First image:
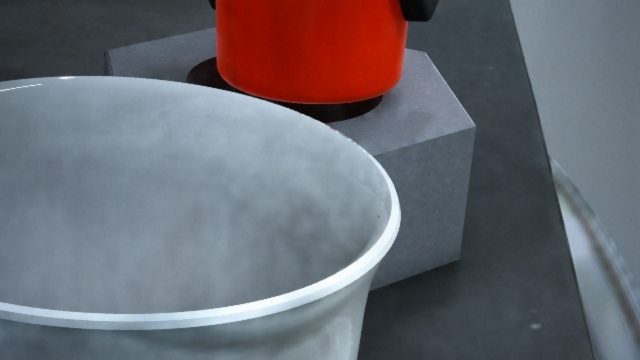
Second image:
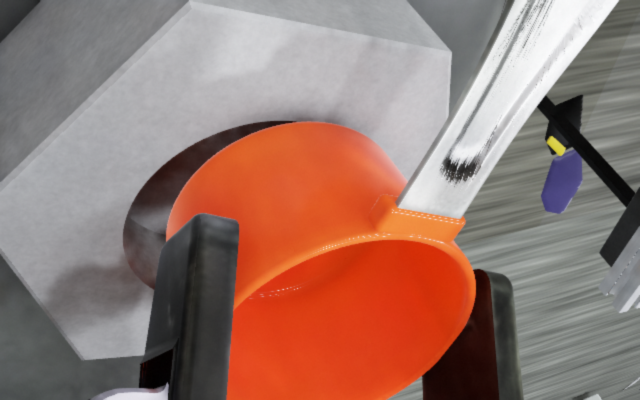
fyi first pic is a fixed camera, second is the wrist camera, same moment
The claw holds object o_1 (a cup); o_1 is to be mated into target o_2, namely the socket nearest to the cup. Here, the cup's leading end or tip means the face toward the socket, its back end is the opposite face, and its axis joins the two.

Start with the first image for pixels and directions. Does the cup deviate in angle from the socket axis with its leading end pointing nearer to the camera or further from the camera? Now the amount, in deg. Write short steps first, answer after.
Leading end at x=308, y=78
20 mm back along its center line: x=312, y=7
If it were straight, that would be at x=314, y=8
The difference has a component of 1.6 px further from the camera
At about 1.21 px/mm, that's 1.6 / 1.21 = 1.3 mm
Its back end leans asin(1.3 / 20) = 4° that way, so its leading end points nearer to the camera
Answer: 4° nearer
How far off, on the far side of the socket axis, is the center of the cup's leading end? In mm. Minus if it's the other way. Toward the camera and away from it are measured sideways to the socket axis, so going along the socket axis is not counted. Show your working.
The first image: leading end at x=308, y=78, socket at x=284, y=85
The second image: leading end at x=283, y=214, socket at x=251, y=221
Let g be the gap along the axis, d the offset away from the first image's camera, and s the offset to the right in the first image
s ≈ 6.4 mm
In the first image it looks 2.6 mm out along the axis: 0.93 g + 0.37 d = 2.6
In the second image it looks 1.3 mm out along the axis: 0.76 g - 0.62 d + 0.19 s = 1.3
Solving: g = 1.9 mm, d = 2.2 mm
Answer: 2.2
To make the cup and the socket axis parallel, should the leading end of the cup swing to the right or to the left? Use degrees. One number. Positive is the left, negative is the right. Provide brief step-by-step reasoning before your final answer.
Leading end at x=308, y=78
20 mm back along its center line: x=312, y=7
If it were straight, that would be at x=314, y=8
The difference has a component of 2.2 px to the left
At about 3.71 px/mm, that's 2.2 / 3.71 = 0.6 mm
Its back end leans asin(0.6 / 20) = 2° that way, so its leading end points to the right
Answer: 2
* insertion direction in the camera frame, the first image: [-0.08, 0.91, 0.42]
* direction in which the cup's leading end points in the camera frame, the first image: [-0.05, 0.93, 0.36]
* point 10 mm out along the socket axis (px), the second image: x=265, y=255
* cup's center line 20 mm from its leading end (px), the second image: x=314, y=282
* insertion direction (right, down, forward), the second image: [-0.36, -0.68, 0.64]
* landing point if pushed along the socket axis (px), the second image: x=280, y=208
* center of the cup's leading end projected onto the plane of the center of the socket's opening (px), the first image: x=308, y=84
